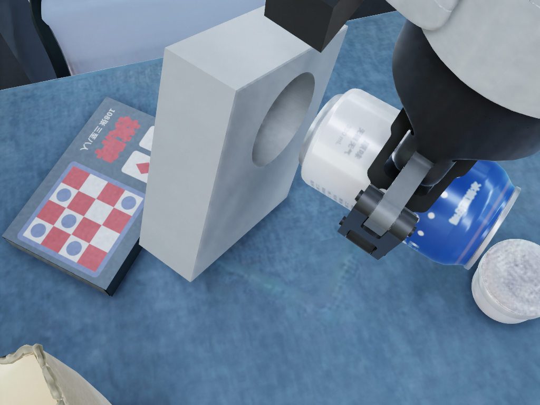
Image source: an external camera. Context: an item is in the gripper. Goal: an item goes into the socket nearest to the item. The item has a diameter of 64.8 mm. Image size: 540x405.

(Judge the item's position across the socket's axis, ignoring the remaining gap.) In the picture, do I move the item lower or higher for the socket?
Move it lower in the picture.
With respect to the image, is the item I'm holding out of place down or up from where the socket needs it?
up
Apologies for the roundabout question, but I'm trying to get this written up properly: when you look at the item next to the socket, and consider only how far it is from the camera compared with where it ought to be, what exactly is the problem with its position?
It's too close to the camera
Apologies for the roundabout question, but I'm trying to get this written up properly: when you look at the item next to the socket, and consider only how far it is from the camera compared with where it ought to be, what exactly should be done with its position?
Move it farther from the camera
